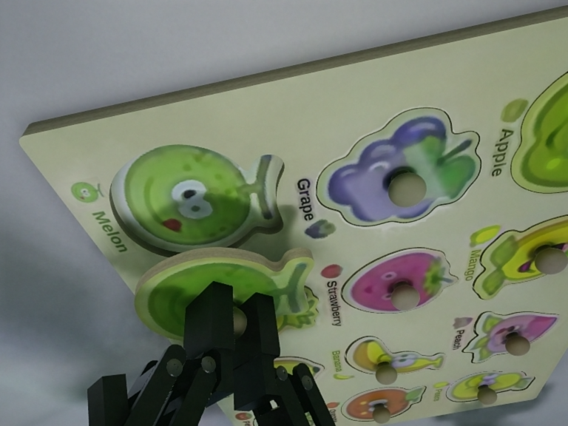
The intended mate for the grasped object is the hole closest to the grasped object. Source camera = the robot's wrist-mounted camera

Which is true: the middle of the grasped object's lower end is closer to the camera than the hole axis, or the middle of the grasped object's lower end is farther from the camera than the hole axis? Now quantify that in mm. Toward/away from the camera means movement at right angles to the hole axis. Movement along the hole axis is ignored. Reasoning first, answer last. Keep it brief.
Leading end at [231, 290], hole at [205, 206]
Gap along the axis ≈ 24.2 mm
Pushed straight in, it lands at [230, 239]
Its miss has a component of 32.8 px farther from the camera
Scale that way ≈ 1.91 px/mm
Offset = 32.8 / 1.91 = 17.2 mm
Answer: Farther, 17.2 mm
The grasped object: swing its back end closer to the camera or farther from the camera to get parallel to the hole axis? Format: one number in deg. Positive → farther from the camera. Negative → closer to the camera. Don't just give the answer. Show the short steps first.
If it were straight, the grasped object would be seen about 54° from end-on
It's seen about 58° from end-on
Its back end leans 58 - 54 = 4° farther from the camera, so its leading end points closer to the camera
Answer: -4
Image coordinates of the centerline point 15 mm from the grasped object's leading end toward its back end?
[235, 330]
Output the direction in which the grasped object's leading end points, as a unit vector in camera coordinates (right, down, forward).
[-0.17, -0.73, 0.66]
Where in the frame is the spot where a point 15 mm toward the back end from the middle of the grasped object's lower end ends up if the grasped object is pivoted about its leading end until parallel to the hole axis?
[232, 329]
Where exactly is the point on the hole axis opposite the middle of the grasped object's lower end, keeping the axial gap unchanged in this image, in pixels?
[203, 258]
